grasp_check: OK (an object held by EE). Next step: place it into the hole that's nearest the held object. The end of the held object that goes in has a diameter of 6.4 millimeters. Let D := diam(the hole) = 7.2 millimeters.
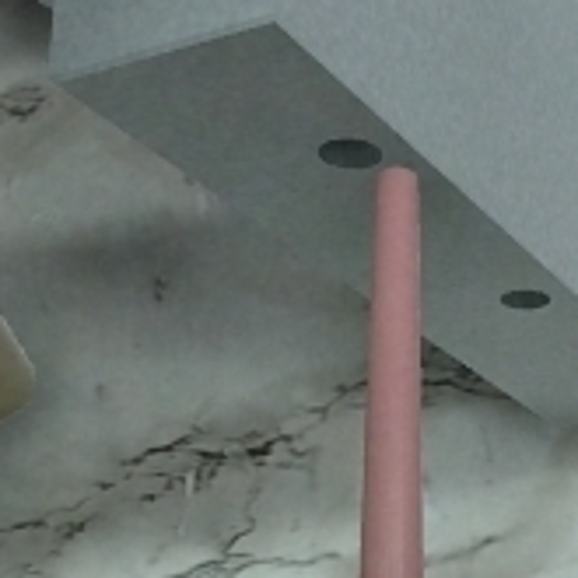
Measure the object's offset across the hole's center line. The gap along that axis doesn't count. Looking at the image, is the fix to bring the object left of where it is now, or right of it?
The fix is to bring it left.
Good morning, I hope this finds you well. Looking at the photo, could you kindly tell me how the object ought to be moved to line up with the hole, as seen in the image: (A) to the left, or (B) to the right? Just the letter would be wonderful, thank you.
A
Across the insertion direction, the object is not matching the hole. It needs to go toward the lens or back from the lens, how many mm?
Back from the lens, 2.1 mm.
